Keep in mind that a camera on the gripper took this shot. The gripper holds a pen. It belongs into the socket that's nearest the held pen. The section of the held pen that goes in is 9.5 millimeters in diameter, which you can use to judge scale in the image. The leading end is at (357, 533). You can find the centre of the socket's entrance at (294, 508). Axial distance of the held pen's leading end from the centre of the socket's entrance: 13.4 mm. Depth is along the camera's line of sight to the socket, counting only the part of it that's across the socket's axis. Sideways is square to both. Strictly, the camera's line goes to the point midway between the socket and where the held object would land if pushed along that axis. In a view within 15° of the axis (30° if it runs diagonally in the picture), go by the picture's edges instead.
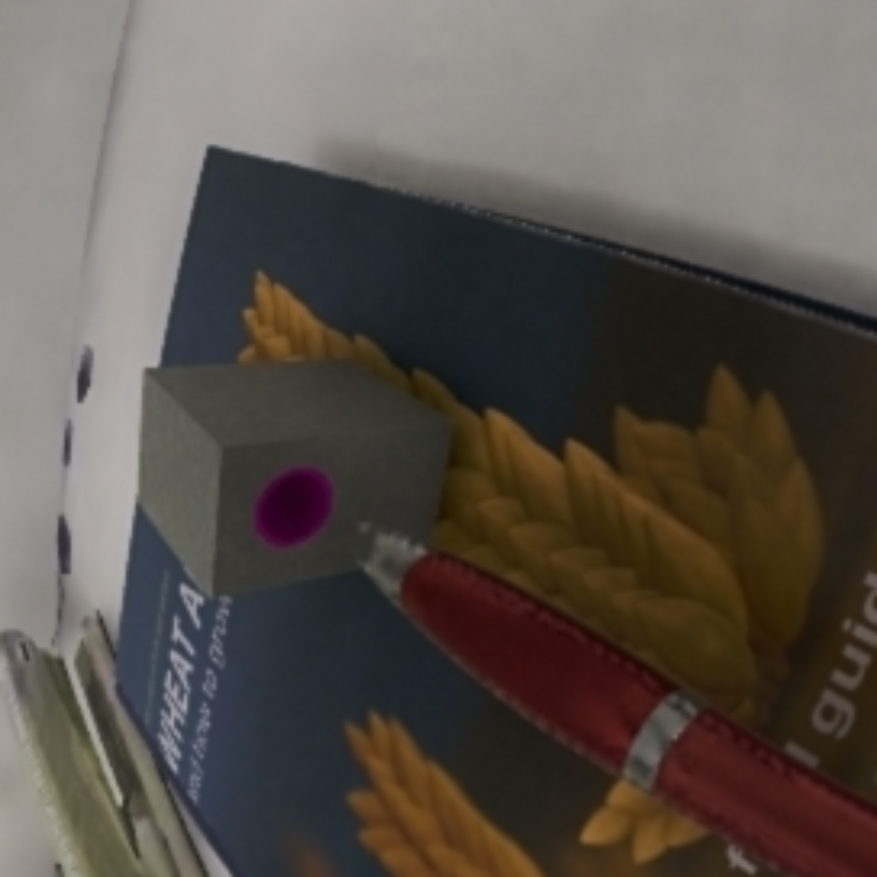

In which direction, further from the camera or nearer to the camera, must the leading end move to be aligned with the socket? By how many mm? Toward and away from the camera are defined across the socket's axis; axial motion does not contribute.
0.5 mm nearer
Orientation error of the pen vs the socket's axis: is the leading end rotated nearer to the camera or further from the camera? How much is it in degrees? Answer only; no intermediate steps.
2 degrees nearer
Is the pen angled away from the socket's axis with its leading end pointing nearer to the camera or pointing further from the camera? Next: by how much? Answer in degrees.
2 degrees nearer
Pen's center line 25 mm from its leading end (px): (477, 618)
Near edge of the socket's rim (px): (272, 488)
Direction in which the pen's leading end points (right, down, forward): [-0.67, -0.31, 0.67]
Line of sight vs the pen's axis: 47 degrees
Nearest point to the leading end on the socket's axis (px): (339, 549)
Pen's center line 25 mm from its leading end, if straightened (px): (466, 626)
